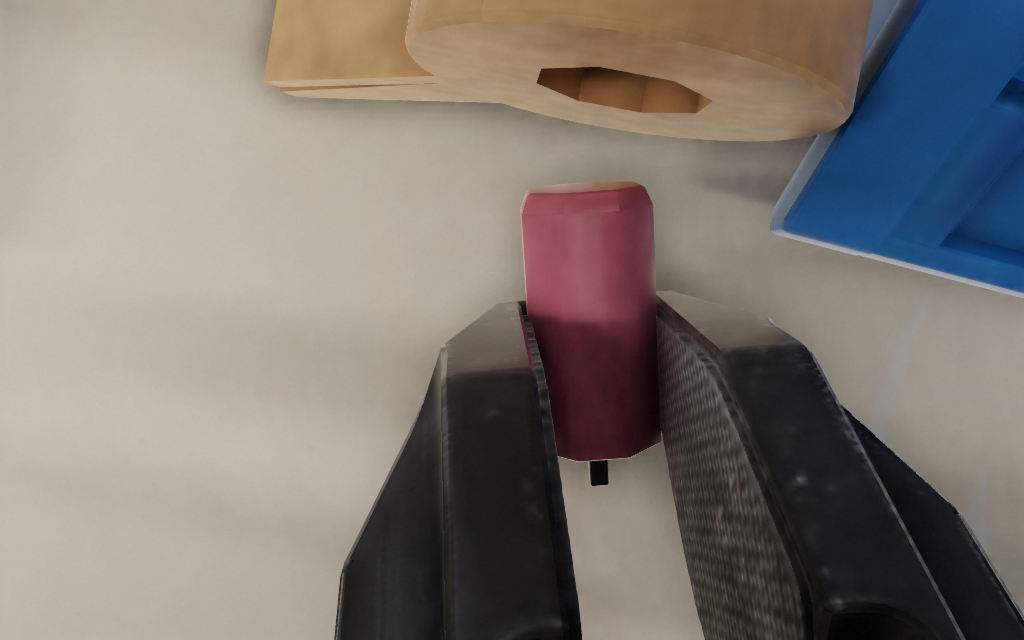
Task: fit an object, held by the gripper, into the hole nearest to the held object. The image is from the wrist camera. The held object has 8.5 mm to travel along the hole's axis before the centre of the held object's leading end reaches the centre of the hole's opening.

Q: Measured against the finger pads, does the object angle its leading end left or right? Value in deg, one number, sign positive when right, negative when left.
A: 0
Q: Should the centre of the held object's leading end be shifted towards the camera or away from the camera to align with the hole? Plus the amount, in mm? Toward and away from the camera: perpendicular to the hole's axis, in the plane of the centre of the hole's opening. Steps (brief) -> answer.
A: Leading end at [583, 186], hole at [622, 91]
Gap along the axis ≈ 8.5 mm
Pushed straight in, it lands at [598, 102]
Its miss has a component of 14.8 px away from the camera
Scale that way ≈ 2.14 px/mm
Offset = 14.8 / 2.14 = 6.9 mm
Answer: 6.9 mm towards
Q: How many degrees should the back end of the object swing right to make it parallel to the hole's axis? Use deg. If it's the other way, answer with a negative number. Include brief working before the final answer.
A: Leading end at [583, 186]
30 mm back along its center line: [598, 466]
If it were straight, that would be at [532, 476]
The difference has a component of 64.5 px right
At about 9.54 px/mm, that's 64.5 / 9.54 = 6.8 mm
Its back end leans asin(6.8 / 30) = 13° that way, so its leading end points left
Answer: -13
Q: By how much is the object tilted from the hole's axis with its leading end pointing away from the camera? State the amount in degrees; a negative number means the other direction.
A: -11
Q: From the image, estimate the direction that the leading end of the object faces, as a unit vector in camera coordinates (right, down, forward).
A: [-0.07, -0.97, -0.21]
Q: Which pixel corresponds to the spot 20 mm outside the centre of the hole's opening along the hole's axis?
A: [584, 302]
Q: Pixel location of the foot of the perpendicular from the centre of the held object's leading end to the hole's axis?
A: [605, 182]
